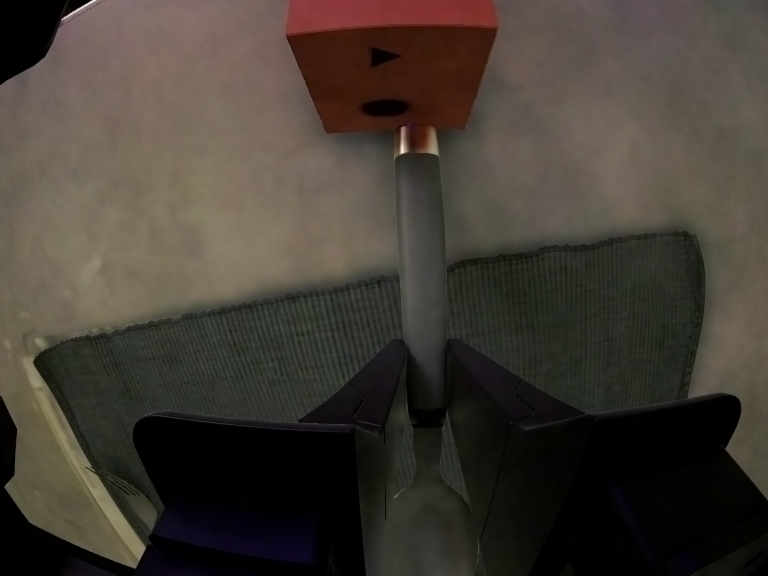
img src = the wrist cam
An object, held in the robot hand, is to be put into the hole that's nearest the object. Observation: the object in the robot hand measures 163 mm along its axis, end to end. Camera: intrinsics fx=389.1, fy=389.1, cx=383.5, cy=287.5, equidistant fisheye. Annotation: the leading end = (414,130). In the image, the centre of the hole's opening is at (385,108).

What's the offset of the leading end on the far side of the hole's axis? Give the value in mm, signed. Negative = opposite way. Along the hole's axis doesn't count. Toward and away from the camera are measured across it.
-0.4

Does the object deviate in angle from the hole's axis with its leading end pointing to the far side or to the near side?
far side

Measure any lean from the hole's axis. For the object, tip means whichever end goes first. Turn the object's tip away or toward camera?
toward

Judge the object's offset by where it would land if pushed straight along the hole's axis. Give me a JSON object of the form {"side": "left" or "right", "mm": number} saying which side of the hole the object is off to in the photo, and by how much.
{"side": "right", "mm": 10.0}

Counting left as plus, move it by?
10.0 mm
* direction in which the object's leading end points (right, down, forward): [-0.02, -0.98, 0.21]
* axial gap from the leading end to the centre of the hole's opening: 9.4 mm
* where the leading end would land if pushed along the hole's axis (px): (413,106)
